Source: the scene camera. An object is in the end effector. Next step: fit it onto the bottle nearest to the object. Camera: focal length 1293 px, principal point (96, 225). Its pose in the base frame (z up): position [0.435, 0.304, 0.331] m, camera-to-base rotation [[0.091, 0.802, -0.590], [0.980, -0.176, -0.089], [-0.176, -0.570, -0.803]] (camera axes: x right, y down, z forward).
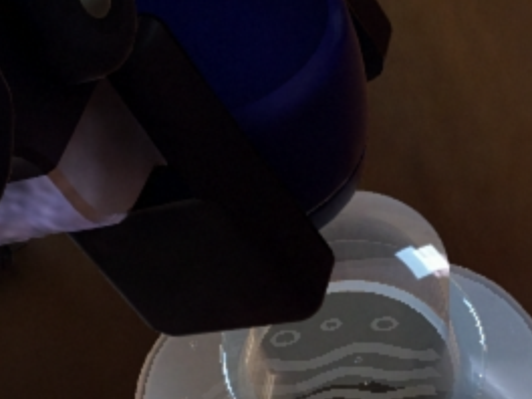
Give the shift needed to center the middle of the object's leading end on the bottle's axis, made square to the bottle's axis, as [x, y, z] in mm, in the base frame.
[10.0, 9.8, 0.0]
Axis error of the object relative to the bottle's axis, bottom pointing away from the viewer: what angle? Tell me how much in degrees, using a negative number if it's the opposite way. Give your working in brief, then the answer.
If it were straight, the object would be seen about 38° from end-on
It's seen about 43° from end-on
Its top leans 43 - 38 = 5° away from the viewer, so its bottom points toward the viewer
So: -5
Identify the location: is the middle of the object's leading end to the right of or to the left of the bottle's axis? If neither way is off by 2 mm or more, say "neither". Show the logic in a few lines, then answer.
Bottom at (242, 166), bottle at (347, 269)
Gap along the axis ≈ 9.9 mm
Pushed straight on, it lands at (249, 215)
Its miss has a component of 93.0 px to the left
Scale that way ≈ 8.56 px/mm
Offset = 93.0 / 8.56 = 10.9 mm
So: Left
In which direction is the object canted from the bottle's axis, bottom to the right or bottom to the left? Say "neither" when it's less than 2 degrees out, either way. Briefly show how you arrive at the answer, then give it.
Bottom at (242, 166)
20 mm back along its center line: (206, 39)
If it were straight, that would be at (225, 47)
The difference has a component of 18.7 px to the left
At about 9.78 px/mm, that's 18.7 / 9.78 = 1.9 mm
Its top leans asin(1.9 / 20) = 5° that way, so its bottom points to the right
So: Right
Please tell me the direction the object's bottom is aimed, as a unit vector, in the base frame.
[0.09, 0.09, -0.99]
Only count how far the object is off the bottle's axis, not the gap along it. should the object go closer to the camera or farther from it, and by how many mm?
closer to the camera, 8.9 mm
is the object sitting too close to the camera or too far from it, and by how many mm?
too far from the camera, 8.9 mm
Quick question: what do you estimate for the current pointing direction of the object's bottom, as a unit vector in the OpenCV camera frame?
[0.27, 0.62, 0.74]
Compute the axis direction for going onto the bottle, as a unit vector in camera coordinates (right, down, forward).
[0.18, 0.57, 0.80]
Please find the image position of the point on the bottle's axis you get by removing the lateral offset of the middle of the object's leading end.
(345, 220)
